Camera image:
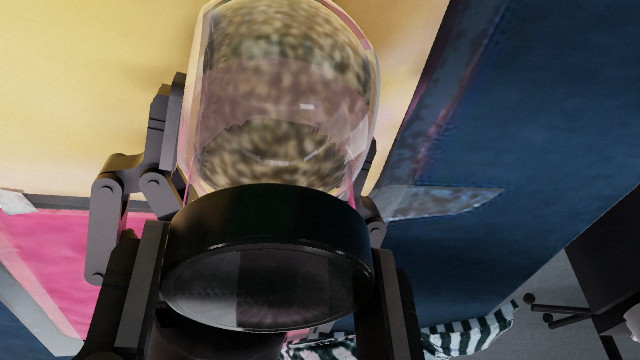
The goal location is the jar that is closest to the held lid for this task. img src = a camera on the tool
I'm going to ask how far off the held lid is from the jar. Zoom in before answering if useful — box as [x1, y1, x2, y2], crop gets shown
[120, 50, 430, 360]
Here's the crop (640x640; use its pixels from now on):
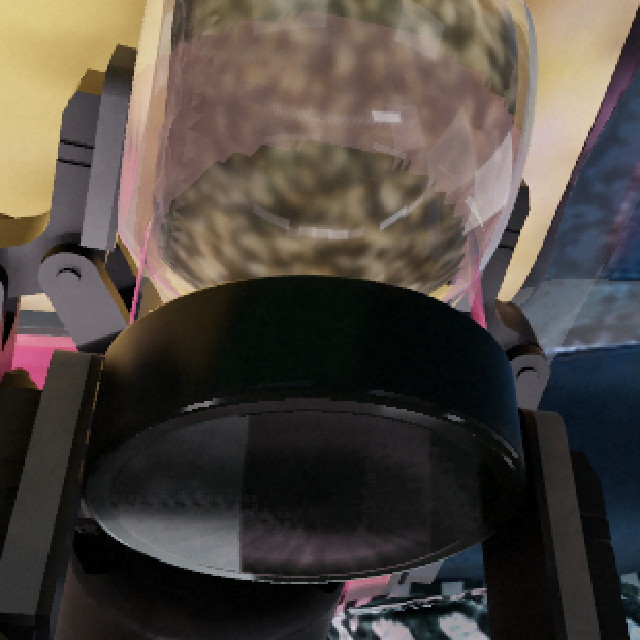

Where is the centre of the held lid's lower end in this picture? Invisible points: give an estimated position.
(310, 399)

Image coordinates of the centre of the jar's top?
(312, 295)

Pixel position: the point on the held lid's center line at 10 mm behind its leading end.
(309, 455)

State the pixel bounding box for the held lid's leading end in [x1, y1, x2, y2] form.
[97, 271, 513, 488]

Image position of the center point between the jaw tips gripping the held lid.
(310, 415)

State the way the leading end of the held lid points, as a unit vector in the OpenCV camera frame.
[-0.05, -0.78, 0.63]

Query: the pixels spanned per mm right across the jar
5.7

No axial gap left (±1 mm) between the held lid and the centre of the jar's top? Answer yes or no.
No

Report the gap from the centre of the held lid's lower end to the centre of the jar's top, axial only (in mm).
23.1

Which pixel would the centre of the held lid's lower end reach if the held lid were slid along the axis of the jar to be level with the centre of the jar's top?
(314, 284)

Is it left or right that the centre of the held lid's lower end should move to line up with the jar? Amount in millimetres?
0.3 mm left

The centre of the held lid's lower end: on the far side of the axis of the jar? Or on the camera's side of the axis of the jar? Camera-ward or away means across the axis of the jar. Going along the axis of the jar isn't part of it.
Camera's side

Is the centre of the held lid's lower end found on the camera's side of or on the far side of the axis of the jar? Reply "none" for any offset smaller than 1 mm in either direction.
Camera's side

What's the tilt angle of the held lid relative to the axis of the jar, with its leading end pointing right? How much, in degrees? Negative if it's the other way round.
-1

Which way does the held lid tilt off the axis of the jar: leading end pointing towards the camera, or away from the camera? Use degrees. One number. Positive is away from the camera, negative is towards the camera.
+1
